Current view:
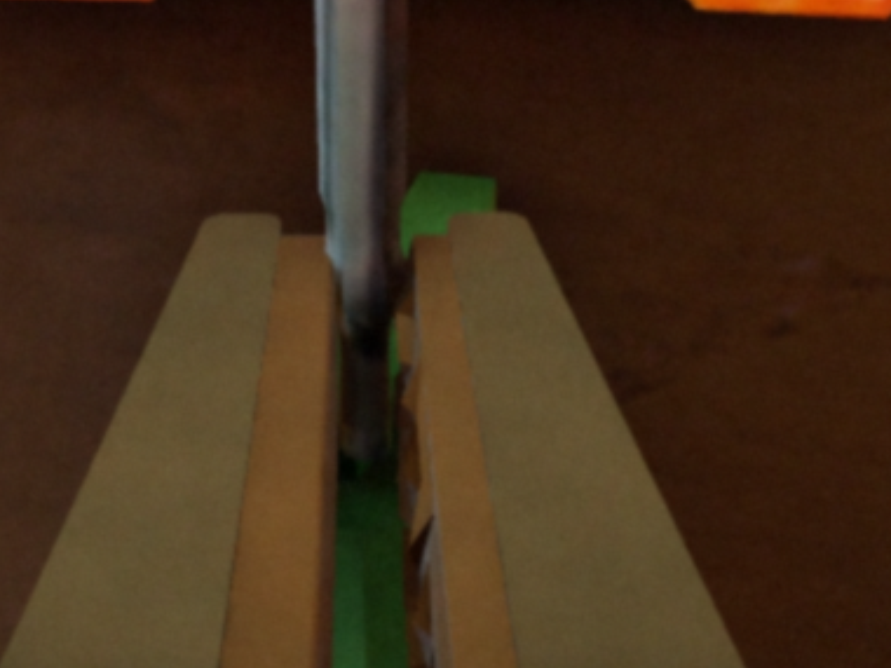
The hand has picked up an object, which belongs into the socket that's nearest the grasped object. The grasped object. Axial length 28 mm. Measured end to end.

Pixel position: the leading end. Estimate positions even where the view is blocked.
[365, 449]
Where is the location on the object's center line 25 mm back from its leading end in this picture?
[361, 25]
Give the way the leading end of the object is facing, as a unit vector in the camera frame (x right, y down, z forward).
[0.02, 0.94, 0.33]
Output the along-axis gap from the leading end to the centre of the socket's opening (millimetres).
2.4 mm
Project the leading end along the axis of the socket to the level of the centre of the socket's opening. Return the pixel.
[366, 484]
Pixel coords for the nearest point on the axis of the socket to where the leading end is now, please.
[329, 418]
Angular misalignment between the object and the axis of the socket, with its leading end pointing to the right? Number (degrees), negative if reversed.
-1
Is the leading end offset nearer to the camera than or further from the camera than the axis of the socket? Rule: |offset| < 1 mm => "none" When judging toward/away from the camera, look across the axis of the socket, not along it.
Nearer
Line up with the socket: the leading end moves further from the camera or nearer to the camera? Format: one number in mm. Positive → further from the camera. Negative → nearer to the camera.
+3.0
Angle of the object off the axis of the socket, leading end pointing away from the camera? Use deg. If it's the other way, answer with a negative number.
0
